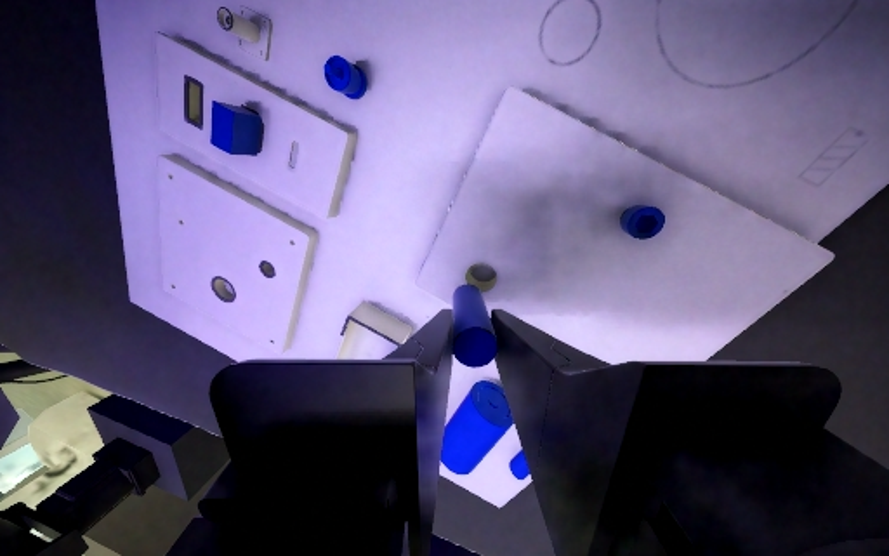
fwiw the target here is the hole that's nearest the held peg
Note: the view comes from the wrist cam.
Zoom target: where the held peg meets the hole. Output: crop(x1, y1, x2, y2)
crop(370, 210, 550, 390)
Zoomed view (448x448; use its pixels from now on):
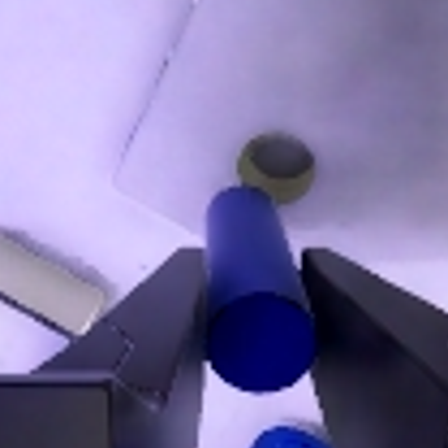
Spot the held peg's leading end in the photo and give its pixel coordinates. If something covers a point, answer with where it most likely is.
(241, 220)
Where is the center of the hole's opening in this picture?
(275, 169)
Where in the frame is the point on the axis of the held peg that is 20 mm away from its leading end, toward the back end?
(247, 258)
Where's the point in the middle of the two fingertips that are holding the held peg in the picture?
(242, 278)
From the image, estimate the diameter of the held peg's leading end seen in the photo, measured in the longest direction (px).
76 px
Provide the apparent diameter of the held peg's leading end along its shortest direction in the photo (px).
71 px
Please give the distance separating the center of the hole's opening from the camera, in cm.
14.5 cm
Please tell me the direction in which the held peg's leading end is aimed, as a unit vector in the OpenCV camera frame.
[0.03, -0.28, 0.96]
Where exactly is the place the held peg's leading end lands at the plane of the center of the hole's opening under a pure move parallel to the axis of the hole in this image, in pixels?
(247, 202)
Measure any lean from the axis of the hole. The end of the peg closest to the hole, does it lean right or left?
It leans left.
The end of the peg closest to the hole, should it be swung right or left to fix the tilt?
It should be swung right.
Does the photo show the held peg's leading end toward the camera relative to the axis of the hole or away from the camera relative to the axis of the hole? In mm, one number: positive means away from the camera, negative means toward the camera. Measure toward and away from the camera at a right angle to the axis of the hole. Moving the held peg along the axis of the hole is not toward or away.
9.6
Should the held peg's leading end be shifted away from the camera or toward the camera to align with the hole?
Toward
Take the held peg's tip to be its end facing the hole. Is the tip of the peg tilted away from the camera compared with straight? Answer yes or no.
yes
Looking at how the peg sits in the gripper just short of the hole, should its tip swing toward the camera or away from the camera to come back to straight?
Its tip should swing 9° toward the camera.
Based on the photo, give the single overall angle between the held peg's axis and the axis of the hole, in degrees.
13°
